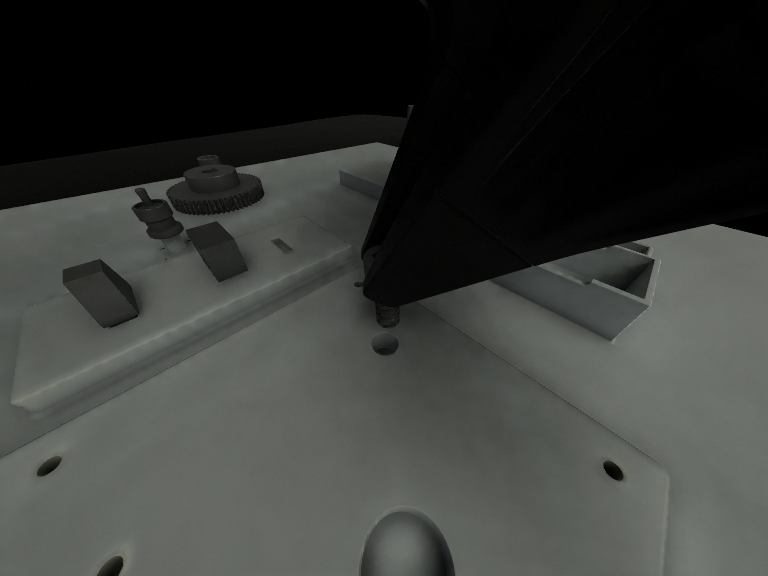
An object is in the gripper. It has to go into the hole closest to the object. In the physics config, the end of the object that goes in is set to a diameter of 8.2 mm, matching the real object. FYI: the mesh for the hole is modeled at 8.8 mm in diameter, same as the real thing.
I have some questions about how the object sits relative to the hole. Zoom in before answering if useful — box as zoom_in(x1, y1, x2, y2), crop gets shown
zoom_in(360, 290, 470, 400)
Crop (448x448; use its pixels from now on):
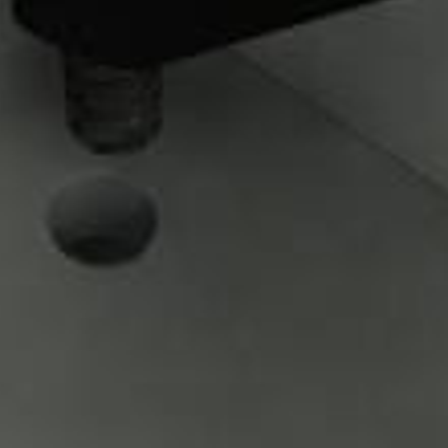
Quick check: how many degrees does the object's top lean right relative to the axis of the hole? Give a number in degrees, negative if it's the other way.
-4
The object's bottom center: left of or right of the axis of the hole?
right
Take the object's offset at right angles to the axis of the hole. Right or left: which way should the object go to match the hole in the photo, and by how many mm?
Left, 0.7 mm
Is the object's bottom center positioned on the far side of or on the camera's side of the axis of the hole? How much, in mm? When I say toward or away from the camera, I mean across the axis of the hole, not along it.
far side, 9.7 mm
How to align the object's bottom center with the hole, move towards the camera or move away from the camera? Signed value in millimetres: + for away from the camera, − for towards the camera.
-9.7
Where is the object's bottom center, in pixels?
(114, 122)
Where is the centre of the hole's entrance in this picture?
(101, 216)
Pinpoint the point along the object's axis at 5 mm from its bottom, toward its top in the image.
(112, 84)
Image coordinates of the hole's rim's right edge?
(156, 219)
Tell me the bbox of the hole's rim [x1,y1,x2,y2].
[47, 173, 155, 264]
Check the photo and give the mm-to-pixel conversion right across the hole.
12.2
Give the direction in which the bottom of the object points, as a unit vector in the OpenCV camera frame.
[0.04, 0.75, 0.66]
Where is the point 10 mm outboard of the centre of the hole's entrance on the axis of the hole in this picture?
(104, 137)
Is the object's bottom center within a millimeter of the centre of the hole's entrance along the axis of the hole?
yes
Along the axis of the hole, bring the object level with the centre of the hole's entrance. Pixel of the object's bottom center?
(114, 126)
